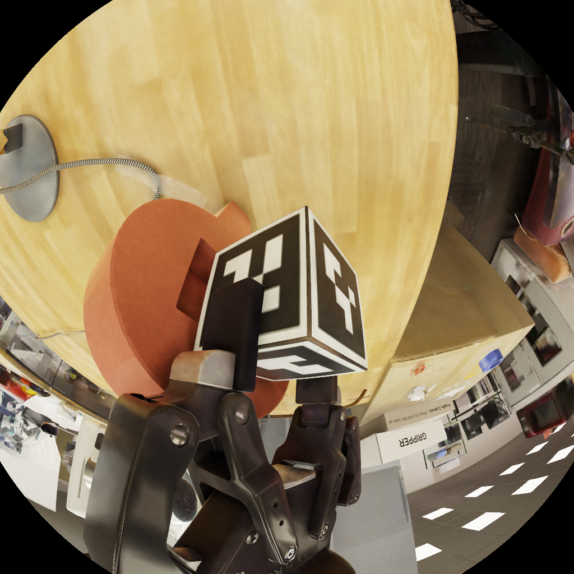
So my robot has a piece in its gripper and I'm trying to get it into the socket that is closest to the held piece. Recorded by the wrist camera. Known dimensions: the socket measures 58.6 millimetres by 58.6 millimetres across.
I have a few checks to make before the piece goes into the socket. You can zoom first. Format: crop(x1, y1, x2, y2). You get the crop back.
crop(70, 200, 420, 550)
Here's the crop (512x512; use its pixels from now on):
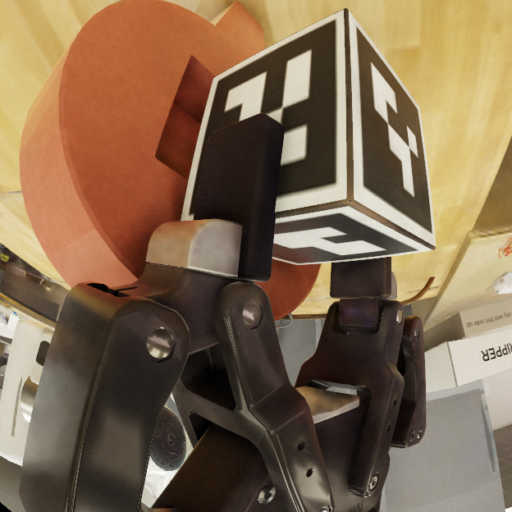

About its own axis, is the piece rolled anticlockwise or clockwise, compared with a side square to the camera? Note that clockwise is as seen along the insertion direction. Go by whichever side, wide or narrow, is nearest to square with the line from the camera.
clockwise

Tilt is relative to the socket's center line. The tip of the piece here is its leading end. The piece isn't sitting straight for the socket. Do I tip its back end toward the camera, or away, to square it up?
Away

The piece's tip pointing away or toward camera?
away

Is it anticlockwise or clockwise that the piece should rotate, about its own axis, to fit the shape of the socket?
clockwise

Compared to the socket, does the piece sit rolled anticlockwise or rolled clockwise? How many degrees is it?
anticlockwise, 8°

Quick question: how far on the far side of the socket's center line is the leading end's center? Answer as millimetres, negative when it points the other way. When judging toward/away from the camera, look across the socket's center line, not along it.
-8.4

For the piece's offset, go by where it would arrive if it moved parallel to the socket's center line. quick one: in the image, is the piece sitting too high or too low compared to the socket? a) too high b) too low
b

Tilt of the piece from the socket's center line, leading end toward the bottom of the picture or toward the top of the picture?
up

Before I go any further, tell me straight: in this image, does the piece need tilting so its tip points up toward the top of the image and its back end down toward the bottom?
No
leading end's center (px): [254, 177]
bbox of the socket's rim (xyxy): [154, 54, 274, 234]
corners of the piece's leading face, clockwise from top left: [212, 76], [304, 143], [297, 265], [177, 230]
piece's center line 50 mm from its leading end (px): [378, 142]
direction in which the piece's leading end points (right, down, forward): [-0.82, 0.28, 0.50]
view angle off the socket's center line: 56°
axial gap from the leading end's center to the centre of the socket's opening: 7.9 mm
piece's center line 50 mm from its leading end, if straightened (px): [375, 115]
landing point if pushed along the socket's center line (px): [239, 184]
